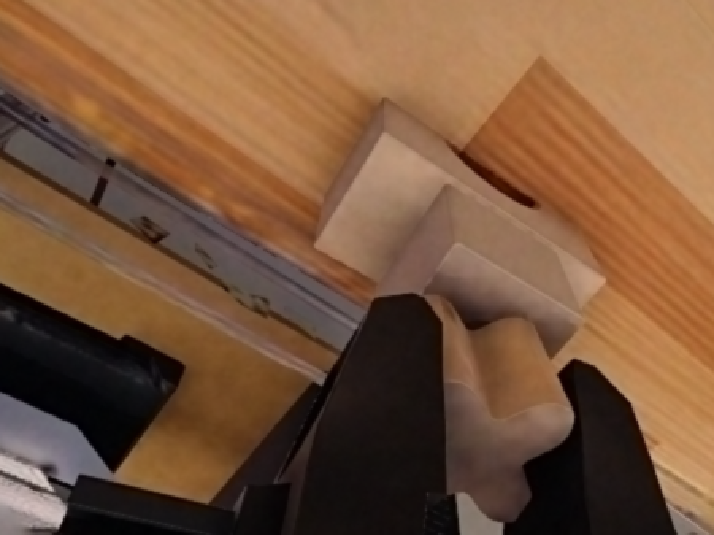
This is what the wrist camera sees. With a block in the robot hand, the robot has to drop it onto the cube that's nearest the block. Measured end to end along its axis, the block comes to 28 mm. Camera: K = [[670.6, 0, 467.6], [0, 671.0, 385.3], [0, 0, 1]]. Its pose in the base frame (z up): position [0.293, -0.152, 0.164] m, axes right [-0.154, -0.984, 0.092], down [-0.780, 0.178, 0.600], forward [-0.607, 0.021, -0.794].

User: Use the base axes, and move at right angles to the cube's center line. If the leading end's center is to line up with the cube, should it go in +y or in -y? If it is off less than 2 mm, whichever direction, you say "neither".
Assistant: -y
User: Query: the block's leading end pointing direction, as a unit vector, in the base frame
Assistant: [-0.05, 0.06, -1.00]
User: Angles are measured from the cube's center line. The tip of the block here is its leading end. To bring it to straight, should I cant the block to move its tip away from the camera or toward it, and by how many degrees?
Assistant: Tip toward the camera, 3°
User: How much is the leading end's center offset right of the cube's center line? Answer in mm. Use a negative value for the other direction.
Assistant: -5
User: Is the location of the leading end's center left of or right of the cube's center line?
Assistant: Left
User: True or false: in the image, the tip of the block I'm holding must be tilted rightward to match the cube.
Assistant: True
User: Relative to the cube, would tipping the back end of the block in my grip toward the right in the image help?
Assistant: No
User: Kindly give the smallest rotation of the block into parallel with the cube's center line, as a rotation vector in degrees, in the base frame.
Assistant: [-3, -3, 0]
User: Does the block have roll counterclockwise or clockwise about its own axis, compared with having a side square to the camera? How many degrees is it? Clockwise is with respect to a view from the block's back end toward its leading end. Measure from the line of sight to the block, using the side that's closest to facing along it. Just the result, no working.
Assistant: 31 degrees clockwise
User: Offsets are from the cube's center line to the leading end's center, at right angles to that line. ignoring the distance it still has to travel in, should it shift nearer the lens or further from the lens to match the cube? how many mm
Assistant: nearer the lens, 1 mm
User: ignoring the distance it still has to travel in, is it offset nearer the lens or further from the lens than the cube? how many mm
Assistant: further from the lens, 1 mm
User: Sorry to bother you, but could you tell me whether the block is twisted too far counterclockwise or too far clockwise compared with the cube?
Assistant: Counterclockwise
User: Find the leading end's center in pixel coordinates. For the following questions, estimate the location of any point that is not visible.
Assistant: (456, 362)
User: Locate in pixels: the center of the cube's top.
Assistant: (478, 342)
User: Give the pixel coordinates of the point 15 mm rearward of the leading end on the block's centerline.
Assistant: (467, 409)
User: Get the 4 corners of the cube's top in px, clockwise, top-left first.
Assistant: (456, 241), (589, 321), (497, 424), (369, 362)
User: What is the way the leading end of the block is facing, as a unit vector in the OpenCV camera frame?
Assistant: [-0.14, -0.55, 0.82]
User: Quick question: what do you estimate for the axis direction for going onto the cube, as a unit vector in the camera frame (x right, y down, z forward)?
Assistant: [-0.09, -0.60, 0.79]
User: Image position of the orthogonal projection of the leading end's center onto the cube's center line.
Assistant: (481, 353)
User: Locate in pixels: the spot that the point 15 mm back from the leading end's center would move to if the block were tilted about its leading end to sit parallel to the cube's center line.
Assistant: (463, 413)
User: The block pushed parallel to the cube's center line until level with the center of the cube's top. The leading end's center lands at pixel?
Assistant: (455, 351)
